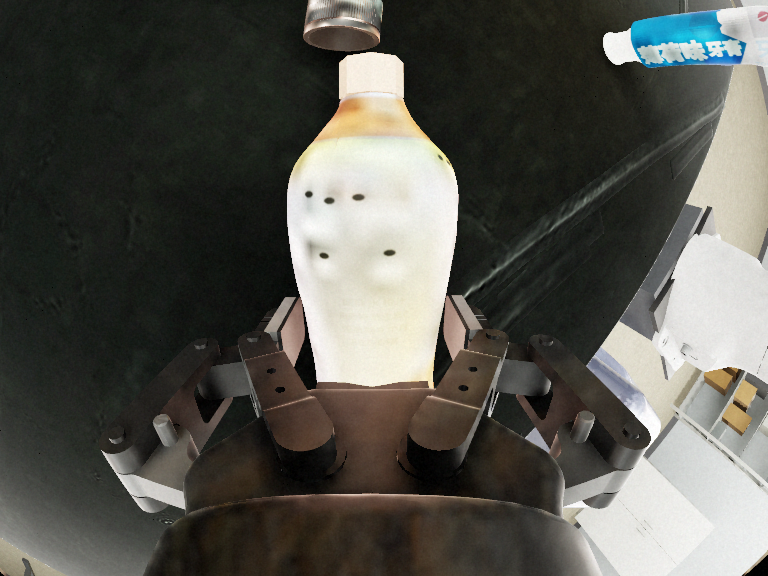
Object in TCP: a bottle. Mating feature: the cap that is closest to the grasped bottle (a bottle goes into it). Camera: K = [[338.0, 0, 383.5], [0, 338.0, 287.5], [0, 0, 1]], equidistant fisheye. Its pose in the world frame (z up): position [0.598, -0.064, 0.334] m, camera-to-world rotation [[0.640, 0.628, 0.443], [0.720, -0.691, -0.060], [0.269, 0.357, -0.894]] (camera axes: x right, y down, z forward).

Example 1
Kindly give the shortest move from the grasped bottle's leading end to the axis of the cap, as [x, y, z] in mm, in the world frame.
[-8.8, -8.3, -5.1]
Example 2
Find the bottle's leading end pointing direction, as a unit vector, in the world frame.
[-0.75, 0.67, -0.02]
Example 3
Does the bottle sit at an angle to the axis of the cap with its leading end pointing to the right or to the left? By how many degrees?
left, 5°
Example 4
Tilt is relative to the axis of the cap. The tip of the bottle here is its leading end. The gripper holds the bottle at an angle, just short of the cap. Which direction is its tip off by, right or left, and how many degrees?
Left, 5 degrees
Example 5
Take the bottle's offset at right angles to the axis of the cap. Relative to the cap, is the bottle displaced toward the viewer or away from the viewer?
Toward the viewer
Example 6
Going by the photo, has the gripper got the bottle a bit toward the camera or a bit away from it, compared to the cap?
A bit toward the camera, 3.1 mm.
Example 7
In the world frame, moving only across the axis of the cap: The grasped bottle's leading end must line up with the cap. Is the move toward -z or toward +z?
-z
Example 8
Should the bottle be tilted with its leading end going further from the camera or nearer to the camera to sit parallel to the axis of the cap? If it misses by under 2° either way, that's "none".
none
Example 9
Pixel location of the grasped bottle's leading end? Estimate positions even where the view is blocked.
(371, 62)
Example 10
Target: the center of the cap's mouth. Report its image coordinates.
(341, 39)
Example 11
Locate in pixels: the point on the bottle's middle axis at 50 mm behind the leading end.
(371, 182)
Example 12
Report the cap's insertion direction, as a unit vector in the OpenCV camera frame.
[0.08, -0.93, -0.36]
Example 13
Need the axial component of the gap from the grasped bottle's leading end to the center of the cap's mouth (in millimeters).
10.4 mm
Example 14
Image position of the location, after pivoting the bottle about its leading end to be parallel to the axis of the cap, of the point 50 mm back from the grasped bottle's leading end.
(360, 182)
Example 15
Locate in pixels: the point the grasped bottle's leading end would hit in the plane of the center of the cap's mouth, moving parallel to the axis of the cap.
(373, 39)
